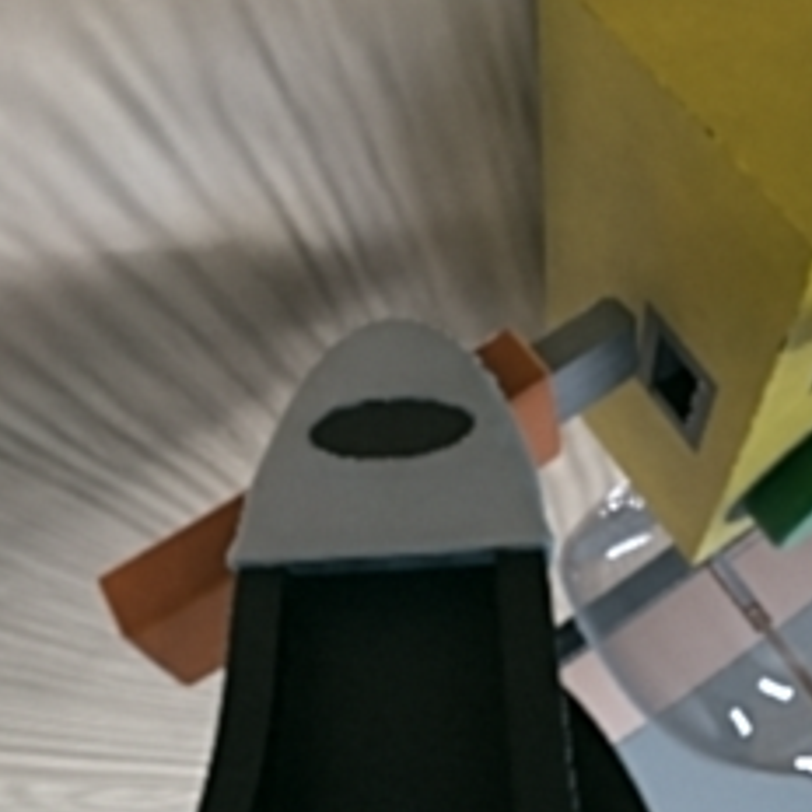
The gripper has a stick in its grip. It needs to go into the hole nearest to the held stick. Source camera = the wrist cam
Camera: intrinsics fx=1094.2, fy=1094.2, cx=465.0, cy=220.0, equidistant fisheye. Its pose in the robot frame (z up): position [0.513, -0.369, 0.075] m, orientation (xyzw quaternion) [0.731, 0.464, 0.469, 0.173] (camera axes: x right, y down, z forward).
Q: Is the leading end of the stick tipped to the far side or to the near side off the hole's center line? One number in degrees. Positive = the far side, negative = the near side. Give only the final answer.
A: 1
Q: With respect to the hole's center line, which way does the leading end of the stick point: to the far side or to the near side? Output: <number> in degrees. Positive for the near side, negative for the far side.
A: -1
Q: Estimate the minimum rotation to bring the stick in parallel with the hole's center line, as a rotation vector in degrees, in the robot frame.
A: [2, 0, 0]
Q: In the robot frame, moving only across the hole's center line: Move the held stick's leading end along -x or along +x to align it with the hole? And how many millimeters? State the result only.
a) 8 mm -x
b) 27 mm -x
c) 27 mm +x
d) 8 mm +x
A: d
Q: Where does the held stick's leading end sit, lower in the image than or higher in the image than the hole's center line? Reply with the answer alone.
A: higher
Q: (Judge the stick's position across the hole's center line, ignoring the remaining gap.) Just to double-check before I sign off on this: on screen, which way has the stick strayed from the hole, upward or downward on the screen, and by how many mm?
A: Upward, 9 mm
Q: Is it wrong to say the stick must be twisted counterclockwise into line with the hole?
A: Yes
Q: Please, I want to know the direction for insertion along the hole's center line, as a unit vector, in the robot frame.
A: [0.06, 1.00, 0.00]
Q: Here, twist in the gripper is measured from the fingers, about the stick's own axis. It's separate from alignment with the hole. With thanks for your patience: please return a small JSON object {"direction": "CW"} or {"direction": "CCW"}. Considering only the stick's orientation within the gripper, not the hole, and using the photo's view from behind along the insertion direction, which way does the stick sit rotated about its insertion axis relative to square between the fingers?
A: {"direction": "CCW"}
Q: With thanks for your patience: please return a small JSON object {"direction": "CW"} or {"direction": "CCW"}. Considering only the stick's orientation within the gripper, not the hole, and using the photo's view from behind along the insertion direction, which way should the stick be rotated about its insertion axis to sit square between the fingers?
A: {"direction": "CW"}
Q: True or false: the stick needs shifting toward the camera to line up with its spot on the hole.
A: False
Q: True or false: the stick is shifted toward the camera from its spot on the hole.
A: True
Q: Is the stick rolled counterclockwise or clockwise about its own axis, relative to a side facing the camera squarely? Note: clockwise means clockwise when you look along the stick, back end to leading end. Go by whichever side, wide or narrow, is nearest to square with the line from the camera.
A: counterclockwise
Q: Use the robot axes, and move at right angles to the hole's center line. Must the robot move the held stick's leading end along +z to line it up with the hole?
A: yes
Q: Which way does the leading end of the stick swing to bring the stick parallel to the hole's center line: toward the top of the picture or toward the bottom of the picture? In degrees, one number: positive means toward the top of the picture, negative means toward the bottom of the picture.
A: -1
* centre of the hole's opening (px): [673, 381]
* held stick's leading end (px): [629, 331]
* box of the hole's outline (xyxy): [652, 335, 696, 424]
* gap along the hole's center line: 3 mm
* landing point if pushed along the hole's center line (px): [649, 318]
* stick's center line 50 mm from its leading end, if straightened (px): [287, 537]
